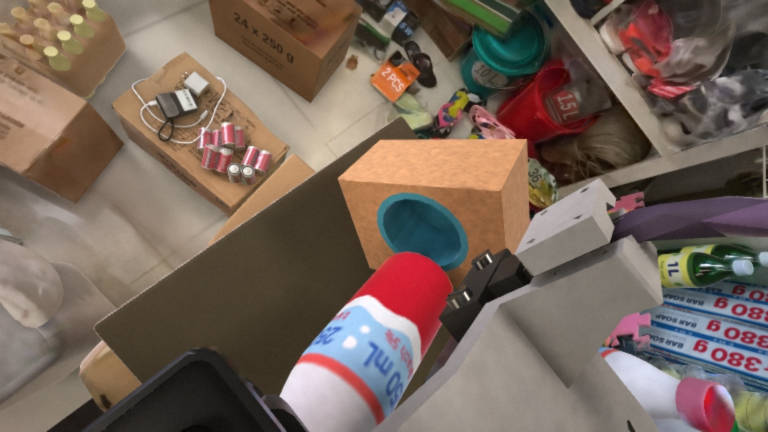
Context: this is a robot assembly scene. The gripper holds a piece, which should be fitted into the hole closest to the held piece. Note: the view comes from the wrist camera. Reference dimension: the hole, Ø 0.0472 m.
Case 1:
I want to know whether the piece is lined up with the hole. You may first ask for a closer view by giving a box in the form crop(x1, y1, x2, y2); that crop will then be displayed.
crop(270, 22, 680, 432)
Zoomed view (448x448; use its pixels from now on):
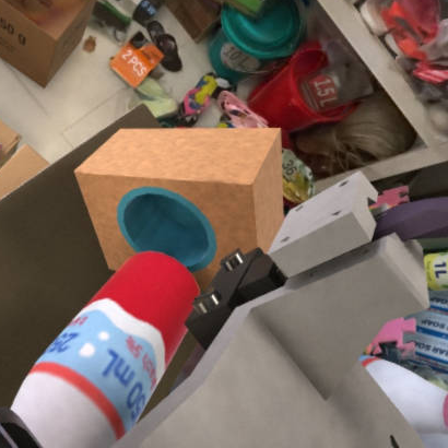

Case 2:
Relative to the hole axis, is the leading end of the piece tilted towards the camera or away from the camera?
Away

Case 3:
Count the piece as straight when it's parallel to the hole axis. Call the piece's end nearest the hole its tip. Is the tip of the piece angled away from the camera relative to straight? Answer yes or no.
yes

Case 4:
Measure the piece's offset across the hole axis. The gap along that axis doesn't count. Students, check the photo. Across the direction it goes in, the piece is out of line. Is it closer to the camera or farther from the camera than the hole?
Farther

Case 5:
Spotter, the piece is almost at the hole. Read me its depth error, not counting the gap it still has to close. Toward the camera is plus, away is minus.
-25.2 mm

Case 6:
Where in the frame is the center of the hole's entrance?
(164, 232)

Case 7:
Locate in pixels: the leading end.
(162, 284)

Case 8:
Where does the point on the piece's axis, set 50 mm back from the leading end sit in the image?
(115, 350)

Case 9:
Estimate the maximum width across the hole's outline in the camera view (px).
93 px

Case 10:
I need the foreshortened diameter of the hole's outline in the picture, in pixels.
62 px

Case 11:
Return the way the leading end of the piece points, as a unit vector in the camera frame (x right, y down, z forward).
[0.49, -0.45, 0.74]

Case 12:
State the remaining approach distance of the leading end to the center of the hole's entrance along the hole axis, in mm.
9.7 mm

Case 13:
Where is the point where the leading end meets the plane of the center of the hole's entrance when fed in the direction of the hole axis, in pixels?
(169, 271)
